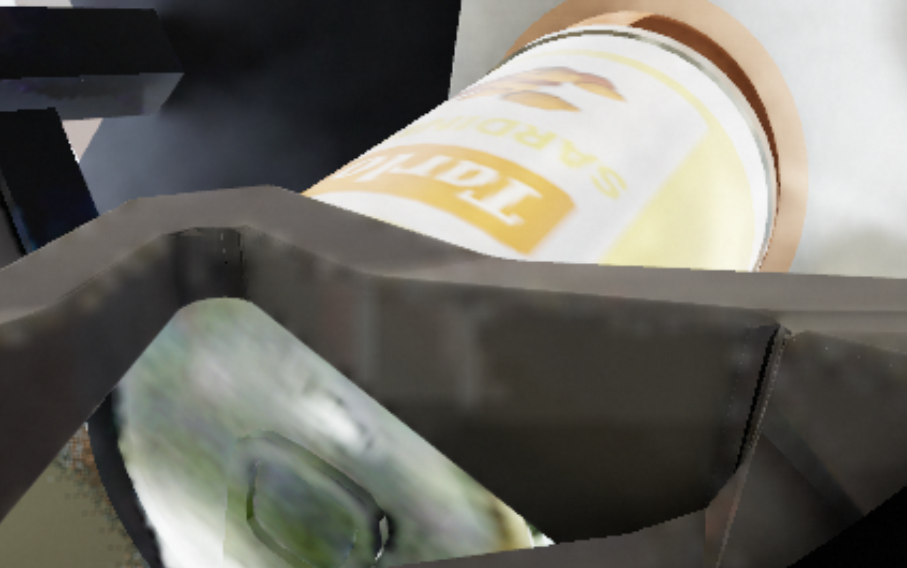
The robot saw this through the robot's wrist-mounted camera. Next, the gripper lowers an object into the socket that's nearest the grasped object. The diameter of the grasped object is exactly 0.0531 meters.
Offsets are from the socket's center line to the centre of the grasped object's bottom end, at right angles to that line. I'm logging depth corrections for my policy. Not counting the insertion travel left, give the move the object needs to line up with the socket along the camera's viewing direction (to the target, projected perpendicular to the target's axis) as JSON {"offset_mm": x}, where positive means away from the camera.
{"offset_mm": 4.0}
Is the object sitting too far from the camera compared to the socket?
No
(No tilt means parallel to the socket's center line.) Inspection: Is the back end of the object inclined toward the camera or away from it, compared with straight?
The back end is inclined 10° toward the camera.
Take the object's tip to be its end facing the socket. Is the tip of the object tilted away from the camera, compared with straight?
Yes
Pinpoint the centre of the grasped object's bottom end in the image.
(597, 201)
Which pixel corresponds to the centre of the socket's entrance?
(612, 193)
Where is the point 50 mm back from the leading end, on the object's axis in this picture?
(461, 346)
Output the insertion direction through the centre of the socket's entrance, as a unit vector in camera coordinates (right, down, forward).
[0.73, -0.31, 0.61]
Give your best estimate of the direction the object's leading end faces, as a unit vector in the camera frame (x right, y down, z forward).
[0.52, -0.52, 0.67]
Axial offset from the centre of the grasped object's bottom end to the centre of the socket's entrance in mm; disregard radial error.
11.0 mm
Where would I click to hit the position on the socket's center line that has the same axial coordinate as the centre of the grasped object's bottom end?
(575, 203)
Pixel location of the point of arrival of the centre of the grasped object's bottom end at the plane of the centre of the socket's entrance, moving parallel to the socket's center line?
(633, 191)
